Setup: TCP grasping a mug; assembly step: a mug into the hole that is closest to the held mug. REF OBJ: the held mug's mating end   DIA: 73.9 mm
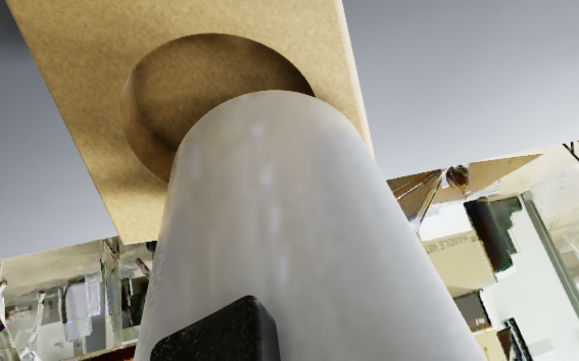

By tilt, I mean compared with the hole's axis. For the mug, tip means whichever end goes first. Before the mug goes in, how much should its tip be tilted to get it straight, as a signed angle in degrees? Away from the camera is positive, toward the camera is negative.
-7°

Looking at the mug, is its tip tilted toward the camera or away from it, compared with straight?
away

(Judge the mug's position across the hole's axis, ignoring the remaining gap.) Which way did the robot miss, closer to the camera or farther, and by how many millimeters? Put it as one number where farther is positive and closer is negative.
+13.0 mm

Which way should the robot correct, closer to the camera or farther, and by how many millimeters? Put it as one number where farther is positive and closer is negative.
-13.0 mm

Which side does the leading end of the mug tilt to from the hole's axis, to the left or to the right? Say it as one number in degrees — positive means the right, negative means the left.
-8

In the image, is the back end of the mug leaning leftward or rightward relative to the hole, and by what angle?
Rightward, 8°

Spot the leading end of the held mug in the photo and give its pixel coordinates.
(270, 174)

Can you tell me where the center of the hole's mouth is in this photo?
(219, 122)

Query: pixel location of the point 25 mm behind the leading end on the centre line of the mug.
(277, 218)

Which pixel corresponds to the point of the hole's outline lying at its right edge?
(318, 138)

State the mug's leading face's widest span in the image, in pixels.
193

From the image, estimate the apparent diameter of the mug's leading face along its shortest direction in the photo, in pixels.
162

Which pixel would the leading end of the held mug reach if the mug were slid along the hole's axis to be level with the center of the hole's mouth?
(271, 159)
